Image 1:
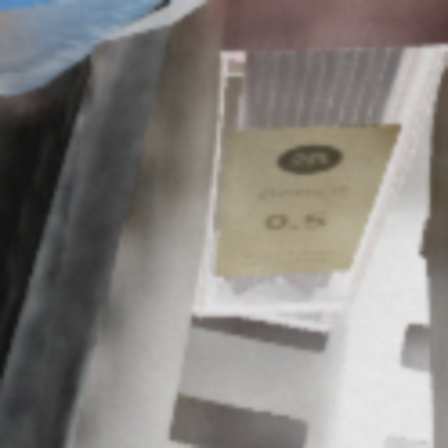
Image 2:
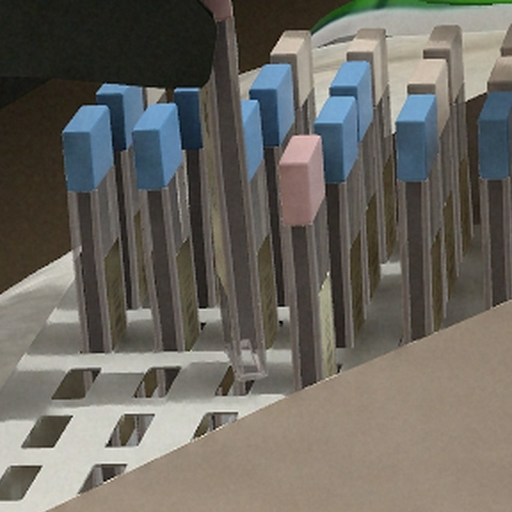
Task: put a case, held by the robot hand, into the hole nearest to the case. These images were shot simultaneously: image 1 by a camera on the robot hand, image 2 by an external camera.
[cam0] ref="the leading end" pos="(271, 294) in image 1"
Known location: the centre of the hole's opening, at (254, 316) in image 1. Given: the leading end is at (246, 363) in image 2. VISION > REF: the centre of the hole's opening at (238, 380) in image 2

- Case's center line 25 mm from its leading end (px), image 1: (289, 212)
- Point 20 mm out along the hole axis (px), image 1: (255, 253)
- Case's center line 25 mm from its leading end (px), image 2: (232, 223)
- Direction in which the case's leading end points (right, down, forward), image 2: [0.10, 0.94, 0.34]
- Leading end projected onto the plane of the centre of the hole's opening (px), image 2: (247, 383)
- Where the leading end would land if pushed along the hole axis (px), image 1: (270, 304)

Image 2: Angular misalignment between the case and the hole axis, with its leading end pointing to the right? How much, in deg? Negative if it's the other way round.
1

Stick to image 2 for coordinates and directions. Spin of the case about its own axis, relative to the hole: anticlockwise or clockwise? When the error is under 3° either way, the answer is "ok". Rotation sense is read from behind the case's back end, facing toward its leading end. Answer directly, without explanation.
Anticlockwise

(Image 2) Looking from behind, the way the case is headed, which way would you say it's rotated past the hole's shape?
Counterclockwise.

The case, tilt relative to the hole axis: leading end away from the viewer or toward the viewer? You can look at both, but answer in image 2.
Away

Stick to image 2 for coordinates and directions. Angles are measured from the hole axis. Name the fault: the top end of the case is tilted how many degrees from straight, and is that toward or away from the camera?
3 degrees toward the camera

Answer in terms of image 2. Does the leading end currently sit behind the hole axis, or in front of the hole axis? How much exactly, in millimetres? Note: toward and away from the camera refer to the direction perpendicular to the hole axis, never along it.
1.8 mm in front

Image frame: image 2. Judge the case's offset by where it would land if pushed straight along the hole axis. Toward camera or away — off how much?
1.8 mm toward the camera.
